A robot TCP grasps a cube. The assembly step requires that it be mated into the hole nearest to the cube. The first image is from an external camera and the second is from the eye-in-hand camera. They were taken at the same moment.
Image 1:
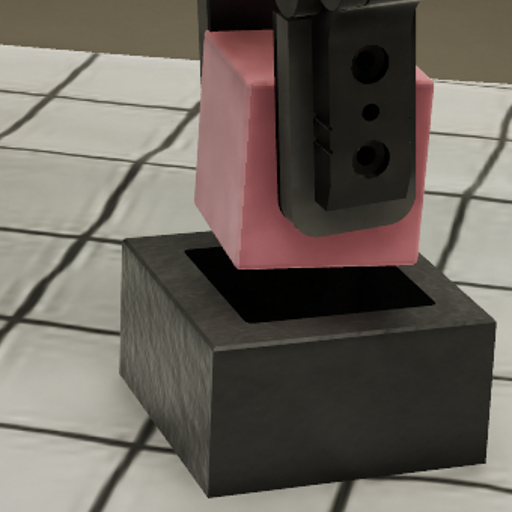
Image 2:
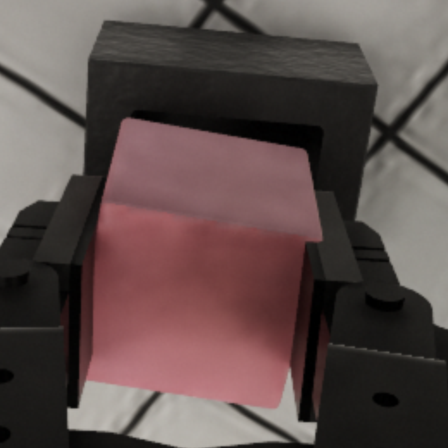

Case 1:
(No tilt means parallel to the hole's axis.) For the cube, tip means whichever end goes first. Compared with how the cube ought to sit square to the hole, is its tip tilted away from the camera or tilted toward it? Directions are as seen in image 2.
Toward it
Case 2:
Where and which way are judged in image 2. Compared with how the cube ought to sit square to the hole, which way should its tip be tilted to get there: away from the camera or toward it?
Away from the camera
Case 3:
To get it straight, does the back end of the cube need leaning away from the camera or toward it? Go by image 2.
Toward the camera
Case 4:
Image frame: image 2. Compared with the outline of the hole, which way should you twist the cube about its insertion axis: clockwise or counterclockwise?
Twist it counterclockwise.
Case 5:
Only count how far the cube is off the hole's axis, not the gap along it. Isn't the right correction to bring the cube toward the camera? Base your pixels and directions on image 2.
No
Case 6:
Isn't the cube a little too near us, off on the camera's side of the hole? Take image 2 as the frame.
Yes
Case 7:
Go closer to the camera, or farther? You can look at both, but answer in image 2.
Farther.
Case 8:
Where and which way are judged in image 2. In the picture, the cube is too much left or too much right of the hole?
Too much left
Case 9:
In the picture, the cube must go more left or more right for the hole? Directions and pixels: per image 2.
More right
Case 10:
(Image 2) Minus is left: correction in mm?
3.6 mm
